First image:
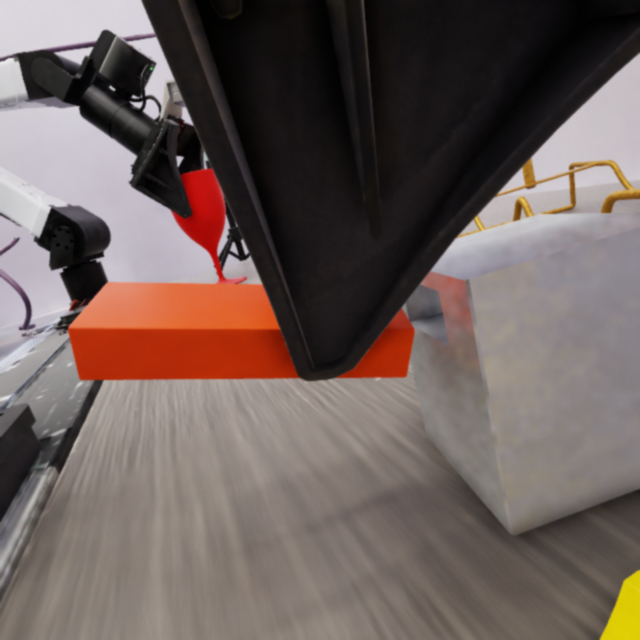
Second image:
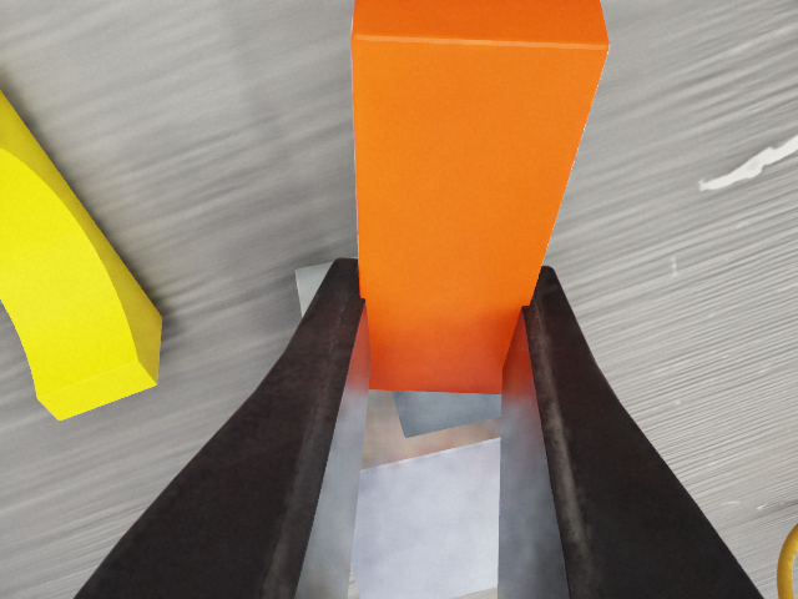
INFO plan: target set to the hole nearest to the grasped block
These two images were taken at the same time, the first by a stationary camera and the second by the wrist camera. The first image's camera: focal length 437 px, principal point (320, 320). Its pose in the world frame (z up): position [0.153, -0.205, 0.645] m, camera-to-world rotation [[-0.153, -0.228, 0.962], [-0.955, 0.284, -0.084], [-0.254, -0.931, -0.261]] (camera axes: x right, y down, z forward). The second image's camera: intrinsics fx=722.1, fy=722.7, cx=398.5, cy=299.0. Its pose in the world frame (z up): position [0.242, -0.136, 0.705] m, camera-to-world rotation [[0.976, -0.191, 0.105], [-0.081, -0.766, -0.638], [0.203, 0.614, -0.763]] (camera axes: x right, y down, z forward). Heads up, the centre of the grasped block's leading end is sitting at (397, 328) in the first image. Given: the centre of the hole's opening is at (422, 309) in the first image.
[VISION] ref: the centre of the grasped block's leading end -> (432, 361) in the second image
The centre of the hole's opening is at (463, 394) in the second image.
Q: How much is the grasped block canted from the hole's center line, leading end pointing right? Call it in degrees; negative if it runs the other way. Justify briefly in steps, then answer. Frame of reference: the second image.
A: Leading end at (432, 361)
50 mm back along its center line: (456, 177)
If it were straight, that would be at (408, 120)
The difference has a component of 42.3 px right
At about 7.13 px/mm, that's 42.3 / 7.13 = 5.9 mm
Its rear end leans asin(5.9 / 50) = 7° that way, so its leading end points left
=> -7

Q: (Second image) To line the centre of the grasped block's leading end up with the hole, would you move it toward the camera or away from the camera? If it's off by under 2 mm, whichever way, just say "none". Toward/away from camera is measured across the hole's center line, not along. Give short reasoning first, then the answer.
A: The second image: leading end at (432, 361), hole at (463, 394)
The first image: leading end at (397, 328), hole at (422, 309)
Let g be the gap along the axis, d the offset away from the second image's camera, and s the offset to the right in the second image
s ≈ -5.5 mm
In the second image it looks 6.6 mm out along the axis: 0.67 g + 0.74 d + 0.02 s = 6.6
In the first image it looks 7.6 mm out along the axis: 0.95 g + 0.16 d + 0.28 s = 7.6
Solving: g = 9.6 mm, d = 0.4 mm
=> none

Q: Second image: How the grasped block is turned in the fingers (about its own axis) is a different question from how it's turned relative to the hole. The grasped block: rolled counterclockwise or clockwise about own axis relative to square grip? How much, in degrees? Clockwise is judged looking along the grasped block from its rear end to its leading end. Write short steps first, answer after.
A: Across its leading end, its midline runs from (364, 358) to (500, 363)
Square in the fingers, that would run from (365, 355) to (500, 366)
So it's rolled about 3° counterclockwise
=> Counterclockwise, 3 deg

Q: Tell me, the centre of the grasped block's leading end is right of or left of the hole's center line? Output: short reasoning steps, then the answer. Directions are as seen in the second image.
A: Leading end at (432, 361), hole at (463, 394)
Gap along the axis ≈ 9.6 mm
Pushed straight in, it lands at (435, 395)
Its miss has a component of 27.4 px left
Scale that way ≈ 5.03 px/mm
Offset = 27.4 / 5.03 = 5.4 mm
=> Left

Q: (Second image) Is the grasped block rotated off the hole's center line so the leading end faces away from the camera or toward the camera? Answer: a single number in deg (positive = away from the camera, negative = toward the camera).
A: 16

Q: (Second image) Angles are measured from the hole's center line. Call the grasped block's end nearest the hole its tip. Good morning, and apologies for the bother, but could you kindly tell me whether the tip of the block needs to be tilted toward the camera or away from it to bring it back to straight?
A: Toward

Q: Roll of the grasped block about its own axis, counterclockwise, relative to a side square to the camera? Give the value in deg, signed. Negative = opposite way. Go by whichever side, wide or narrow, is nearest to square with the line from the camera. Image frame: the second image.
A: 6

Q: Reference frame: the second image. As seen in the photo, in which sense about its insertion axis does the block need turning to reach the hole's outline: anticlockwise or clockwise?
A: anticlockwise

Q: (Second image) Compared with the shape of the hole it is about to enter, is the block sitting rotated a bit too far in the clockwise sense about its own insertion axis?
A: Yes
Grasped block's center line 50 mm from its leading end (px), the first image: (204, 327)
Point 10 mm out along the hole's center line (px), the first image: (388, 319)
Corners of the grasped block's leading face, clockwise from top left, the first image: (389, 285), (416, 329), (407, 378), (383, 328)
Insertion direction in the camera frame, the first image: [0.95, -0.29, 0.10]
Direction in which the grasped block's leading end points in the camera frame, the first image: [0.99, 0.01, 0.11]
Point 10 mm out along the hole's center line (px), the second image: (461, 359)
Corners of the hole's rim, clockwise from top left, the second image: (389, 383), (516, 354), (542, 406), (404, 438)
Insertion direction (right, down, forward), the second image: [0.10, 0.76, 0.64]
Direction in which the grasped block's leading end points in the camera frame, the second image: [-0.02, 0.56, 0.83]
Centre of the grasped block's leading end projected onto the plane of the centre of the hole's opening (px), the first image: (431, 318)
